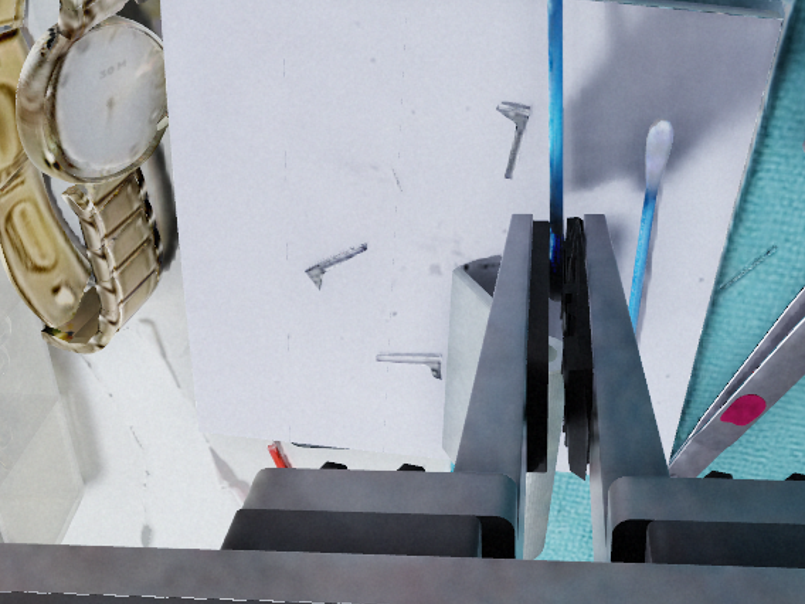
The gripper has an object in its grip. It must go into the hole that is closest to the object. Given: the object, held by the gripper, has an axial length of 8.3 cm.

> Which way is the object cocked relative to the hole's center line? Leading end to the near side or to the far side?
near side

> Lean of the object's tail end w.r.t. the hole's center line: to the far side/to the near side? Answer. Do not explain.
far side

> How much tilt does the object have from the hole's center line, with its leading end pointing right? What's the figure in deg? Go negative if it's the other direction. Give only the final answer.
6

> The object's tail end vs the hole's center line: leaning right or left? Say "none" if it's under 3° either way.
left

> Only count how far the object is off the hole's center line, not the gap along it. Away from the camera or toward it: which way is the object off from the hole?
away
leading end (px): (557, 300)
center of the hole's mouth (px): (541, 352)
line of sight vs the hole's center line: 53°
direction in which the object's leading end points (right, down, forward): [0.04, 0.88, 0.47]
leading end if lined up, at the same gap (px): (547, 303)
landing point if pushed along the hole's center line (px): (551, 348)
